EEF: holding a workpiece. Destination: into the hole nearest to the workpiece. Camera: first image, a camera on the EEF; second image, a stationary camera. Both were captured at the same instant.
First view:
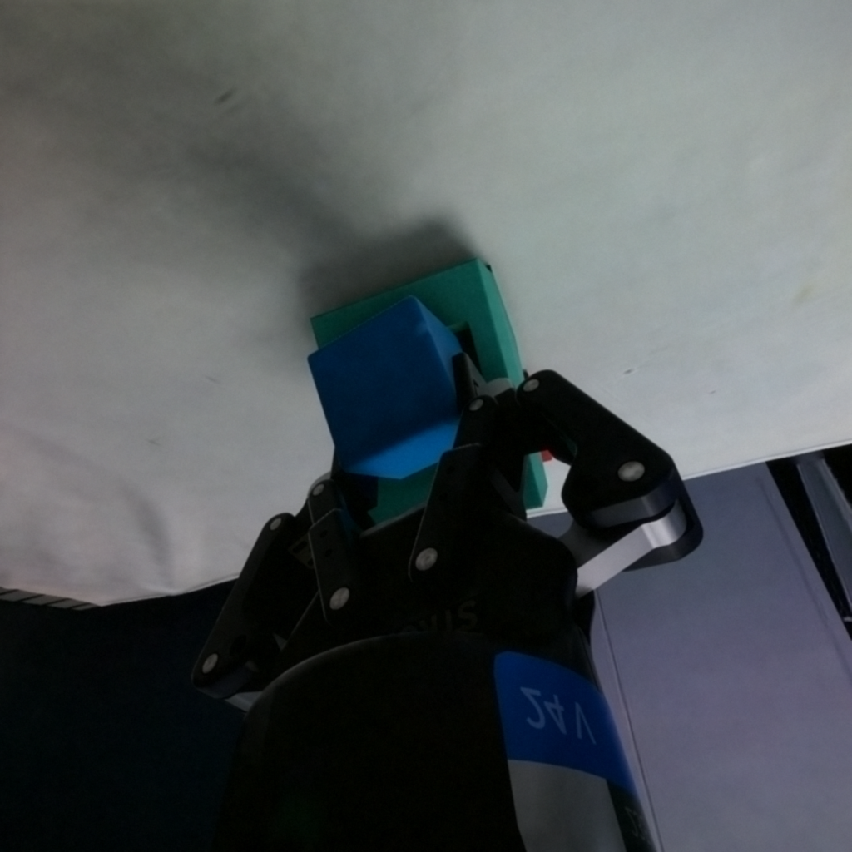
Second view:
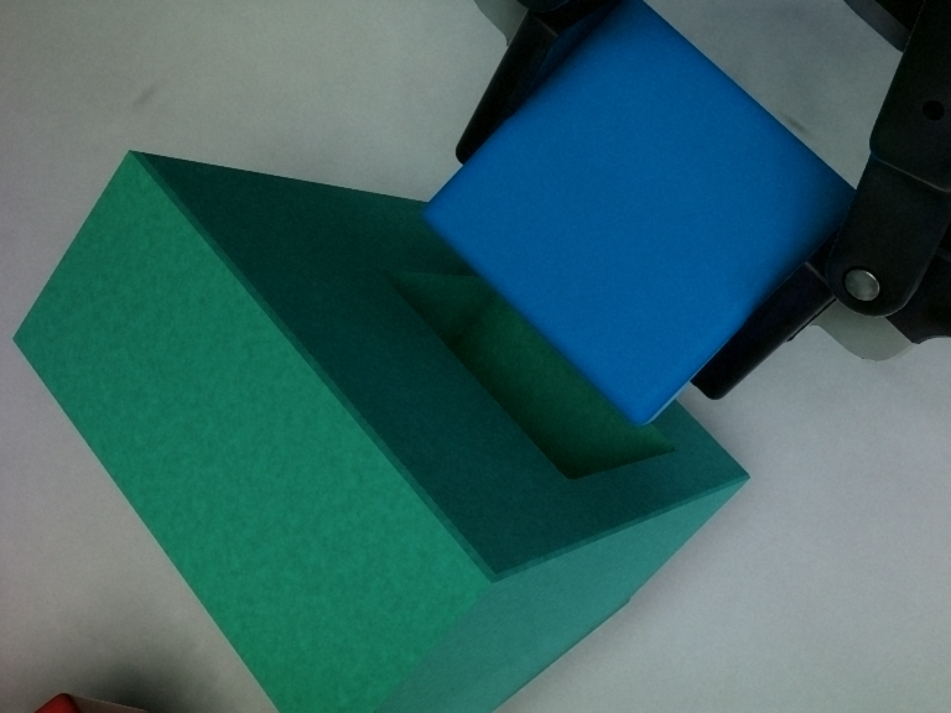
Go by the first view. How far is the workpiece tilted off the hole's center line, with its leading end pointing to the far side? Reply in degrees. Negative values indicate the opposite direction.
-3

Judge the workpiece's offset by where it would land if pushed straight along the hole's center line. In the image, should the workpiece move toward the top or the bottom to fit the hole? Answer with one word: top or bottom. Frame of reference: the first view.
top

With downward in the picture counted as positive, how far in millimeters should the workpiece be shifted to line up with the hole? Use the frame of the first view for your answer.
-7.9 mm

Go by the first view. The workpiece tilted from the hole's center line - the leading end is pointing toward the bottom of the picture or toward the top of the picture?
down

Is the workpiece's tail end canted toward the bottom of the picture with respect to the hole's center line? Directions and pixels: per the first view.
no

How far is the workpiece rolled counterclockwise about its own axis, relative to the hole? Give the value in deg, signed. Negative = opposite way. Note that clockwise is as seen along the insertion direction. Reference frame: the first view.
+11
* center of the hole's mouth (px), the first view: (430, 389)
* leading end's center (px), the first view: (428, 407)
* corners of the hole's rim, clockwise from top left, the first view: (368, 352), (467, 319), (497, 429), (396, 454)
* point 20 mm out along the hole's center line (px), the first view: (417, 391)
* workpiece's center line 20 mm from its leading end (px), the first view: (410, 399)
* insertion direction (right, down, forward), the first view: [0.29, -0.12, 0.95]
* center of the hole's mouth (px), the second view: (536, 365)
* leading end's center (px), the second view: (542, 330)
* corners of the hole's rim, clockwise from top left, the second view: (377, 269), (513, 279), (677, 450), (568, 481)
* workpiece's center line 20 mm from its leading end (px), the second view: (620, 249)
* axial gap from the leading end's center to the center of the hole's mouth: 8.3 mm
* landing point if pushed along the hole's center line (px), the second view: (514, 363)
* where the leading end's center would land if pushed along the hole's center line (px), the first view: (433, 406)
